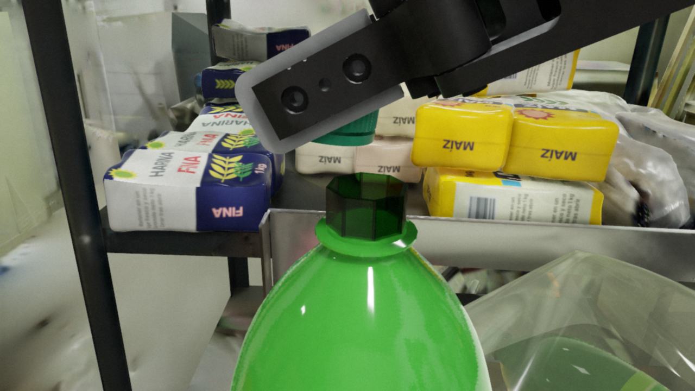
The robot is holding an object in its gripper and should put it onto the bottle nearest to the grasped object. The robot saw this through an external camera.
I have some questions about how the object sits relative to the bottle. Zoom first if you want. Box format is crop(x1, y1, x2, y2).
crop(210, 10, 510, 310)
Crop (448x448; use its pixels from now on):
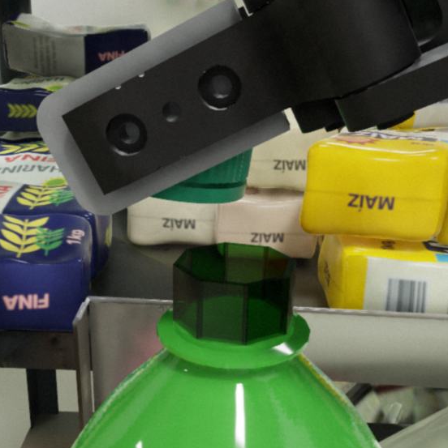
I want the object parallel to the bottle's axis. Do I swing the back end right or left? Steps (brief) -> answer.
Leading end at (166, 180)
10 mm back along its center line: (174, 130)
If it were straight, that would be at (166, 129)
The difference has a component of 8.1 px right
At about 5.16 px/mm, that's 8.1 / 5.16 = 1.6 mm
Its back end leans asin(1.6 / 10) = 9° that way, so its leading end points left
So: left
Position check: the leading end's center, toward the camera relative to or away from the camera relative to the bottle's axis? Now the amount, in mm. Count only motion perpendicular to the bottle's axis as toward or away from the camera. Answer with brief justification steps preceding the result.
Leading end at (166, 180), bottle at (235, 262)
Gap along the axis ≈ 17.2 mm
Pushed straight on, it lands at (167, 261)
Its miss has a component of 0.2 px away from the camera
Scale that way ≈ 1.69 px/mm
Offset = 0.2 / 1.69 = 0.1 mm
So: away, 0.1 mm
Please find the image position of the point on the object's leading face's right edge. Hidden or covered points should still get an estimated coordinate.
(244, 193)
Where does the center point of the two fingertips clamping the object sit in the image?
(122, 131)
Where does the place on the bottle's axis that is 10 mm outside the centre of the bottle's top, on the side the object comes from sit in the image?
(237, 216)
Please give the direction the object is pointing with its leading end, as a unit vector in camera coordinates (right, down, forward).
[-0.17, 0.92, 0.35]
